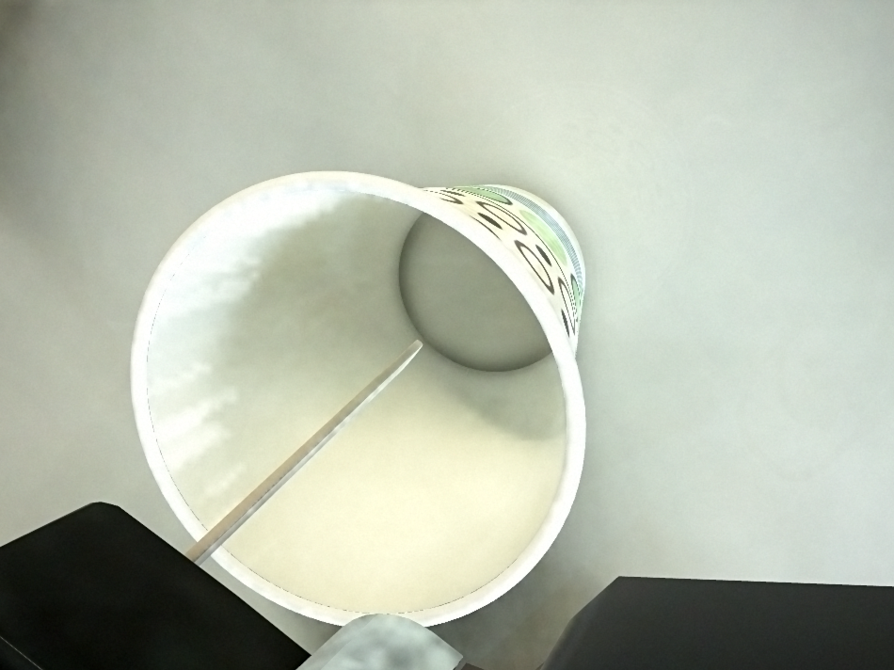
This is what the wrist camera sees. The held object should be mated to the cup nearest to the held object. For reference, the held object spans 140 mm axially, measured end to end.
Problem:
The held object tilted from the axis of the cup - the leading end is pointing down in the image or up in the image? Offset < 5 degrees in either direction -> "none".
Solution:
none

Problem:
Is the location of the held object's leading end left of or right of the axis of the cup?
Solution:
right

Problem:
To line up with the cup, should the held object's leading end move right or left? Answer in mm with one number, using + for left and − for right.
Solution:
16

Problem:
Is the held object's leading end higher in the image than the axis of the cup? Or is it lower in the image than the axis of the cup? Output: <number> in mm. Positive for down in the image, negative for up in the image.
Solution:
-16

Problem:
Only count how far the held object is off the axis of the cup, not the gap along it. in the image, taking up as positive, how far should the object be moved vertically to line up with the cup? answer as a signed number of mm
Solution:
-16 mm
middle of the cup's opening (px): (342, 416)
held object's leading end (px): (413, 350)
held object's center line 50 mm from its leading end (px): (293, 464)
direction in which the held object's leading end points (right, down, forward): [0.29, -0.30, 0.91]
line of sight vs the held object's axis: 25 degrees
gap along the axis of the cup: 6 mm
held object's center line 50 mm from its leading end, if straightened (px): (293, 462)
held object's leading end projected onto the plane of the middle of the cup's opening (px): (424, 340)
